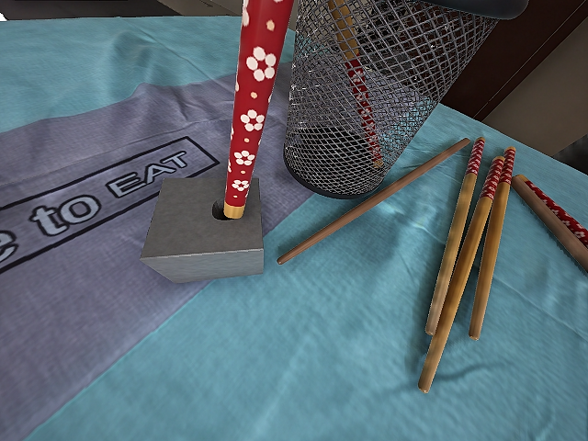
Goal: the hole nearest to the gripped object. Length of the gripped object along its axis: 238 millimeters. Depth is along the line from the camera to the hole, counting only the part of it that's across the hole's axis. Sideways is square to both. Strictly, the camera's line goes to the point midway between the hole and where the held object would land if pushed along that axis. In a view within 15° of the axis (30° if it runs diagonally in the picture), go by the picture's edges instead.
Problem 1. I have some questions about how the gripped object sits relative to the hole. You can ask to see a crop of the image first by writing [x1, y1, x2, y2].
[170, 160, 270, 260]
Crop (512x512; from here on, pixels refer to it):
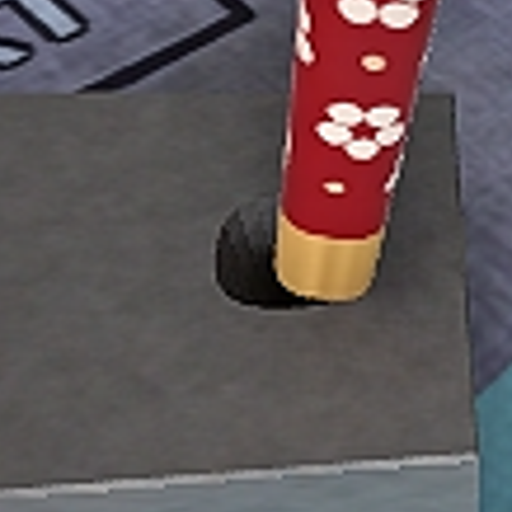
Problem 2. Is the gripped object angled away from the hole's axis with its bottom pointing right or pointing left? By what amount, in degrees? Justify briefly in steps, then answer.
Bottom at (324, 267)
10 mm back along its center line: (337, 190)
If it were straight, that would be at (307, 188)
The difference has a component of 28.9 px right
At about 14.33 px/mm, that's 28.9 / 14.33 = 2.0 mm
Its back end leans asin(2.0 / 10) = 12° that way, so its bottom points left
=> Left, 12°
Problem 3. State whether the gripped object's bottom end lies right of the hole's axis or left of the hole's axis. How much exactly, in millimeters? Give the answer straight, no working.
Right, 2.3 mm
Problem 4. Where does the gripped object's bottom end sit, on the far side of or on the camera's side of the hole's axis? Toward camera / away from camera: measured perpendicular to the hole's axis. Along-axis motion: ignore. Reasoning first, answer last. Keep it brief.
Bottom at (324, 267), hole at (290, 249)
Gap along the axis ≈ 1.4 mm
Pushed straight in, it lands at (326, 277)
Its miss has a component of 34.1 px towards the camera
Scale that way ≈ 9.79 px/mm
Offset = 34.1 / 9.79 = 3.5 mm
=> Camera's side
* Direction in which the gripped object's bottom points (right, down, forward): [-0.35, 0.53, 0.77]
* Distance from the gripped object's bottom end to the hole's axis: 4.2 mm
